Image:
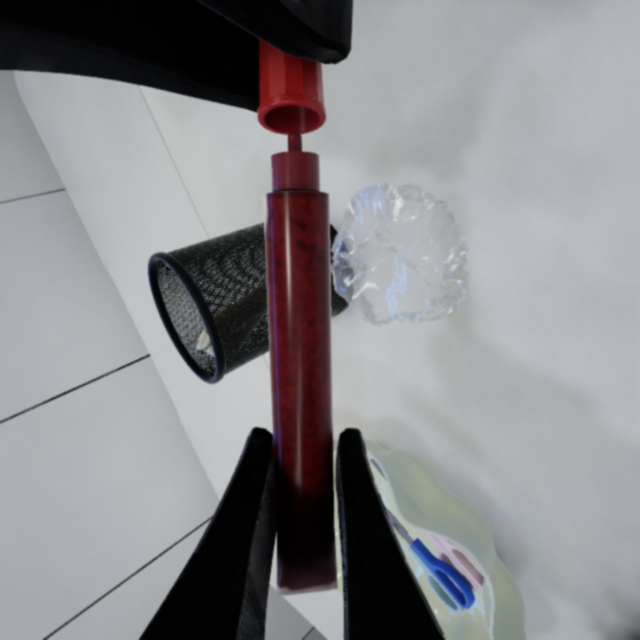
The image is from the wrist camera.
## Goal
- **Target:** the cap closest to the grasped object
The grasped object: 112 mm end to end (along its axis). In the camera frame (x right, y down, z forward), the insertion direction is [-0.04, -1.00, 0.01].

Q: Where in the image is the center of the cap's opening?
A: [292, 119]
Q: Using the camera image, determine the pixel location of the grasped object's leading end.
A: [294, 130]
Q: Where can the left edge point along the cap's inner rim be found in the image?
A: [264, 120]
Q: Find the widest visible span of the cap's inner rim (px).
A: 56 px
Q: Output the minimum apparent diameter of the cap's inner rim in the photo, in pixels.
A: 27 px
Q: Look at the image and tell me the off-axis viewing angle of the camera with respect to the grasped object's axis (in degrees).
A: 75°
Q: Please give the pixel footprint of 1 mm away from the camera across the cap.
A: 2.3
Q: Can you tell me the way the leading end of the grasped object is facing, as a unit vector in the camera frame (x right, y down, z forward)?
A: [-0.02, -0.99, -0.17]
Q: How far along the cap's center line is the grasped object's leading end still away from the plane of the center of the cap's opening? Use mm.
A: 2 mm
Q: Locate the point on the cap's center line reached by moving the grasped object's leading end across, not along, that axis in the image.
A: [292, 130]
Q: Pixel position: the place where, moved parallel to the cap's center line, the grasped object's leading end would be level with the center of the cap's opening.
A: [294, 119]
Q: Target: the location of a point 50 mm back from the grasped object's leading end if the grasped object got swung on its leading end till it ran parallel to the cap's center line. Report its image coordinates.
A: [303, 365]
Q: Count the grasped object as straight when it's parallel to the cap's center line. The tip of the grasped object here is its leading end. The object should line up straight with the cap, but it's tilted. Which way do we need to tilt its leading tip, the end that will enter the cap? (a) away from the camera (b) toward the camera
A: a
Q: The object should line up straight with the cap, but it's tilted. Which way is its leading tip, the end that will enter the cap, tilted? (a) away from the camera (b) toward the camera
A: b
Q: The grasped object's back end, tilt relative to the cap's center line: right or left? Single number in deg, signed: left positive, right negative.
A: 0
